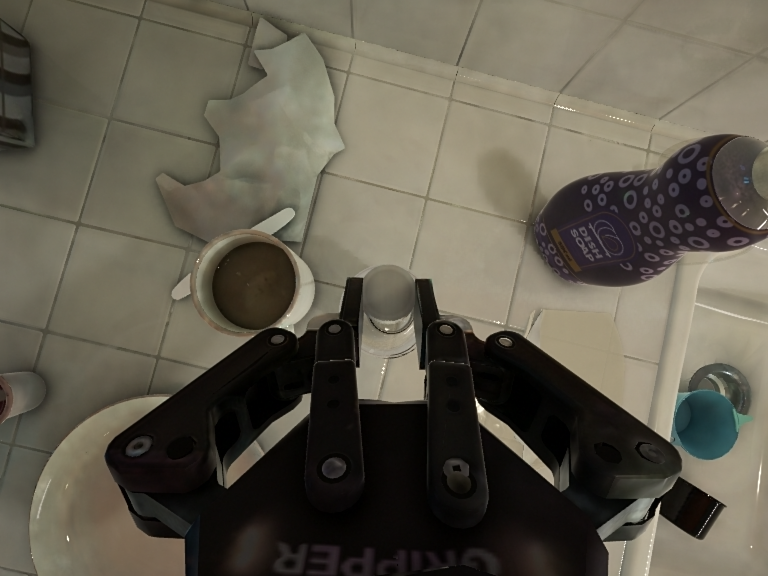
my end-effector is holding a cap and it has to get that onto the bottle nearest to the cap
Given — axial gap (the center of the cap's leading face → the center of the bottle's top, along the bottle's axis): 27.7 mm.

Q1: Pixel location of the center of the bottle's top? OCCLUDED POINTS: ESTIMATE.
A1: (391, 310)
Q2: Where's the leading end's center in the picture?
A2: (387, 296)
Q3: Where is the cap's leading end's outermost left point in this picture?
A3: (359, 296)
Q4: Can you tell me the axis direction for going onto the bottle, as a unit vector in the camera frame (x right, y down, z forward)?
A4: [-0.05, 0.06, 1.00]
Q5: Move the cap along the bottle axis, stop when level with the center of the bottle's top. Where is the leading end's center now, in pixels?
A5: (384, 298)
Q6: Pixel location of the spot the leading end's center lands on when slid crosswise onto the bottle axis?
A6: (395, 310)
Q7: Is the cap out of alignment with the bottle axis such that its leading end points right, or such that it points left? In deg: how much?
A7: Right, 1 degree
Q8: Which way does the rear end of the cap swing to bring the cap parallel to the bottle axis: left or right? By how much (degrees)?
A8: Right, 1 degree
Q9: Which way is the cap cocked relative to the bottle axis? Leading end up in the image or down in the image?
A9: Down
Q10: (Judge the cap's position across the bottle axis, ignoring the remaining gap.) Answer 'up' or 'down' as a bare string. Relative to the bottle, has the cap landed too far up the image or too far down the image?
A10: up
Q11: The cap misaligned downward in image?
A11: No
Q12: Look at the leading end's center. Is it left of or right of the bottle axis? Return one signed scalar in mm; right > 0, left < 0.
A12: -4
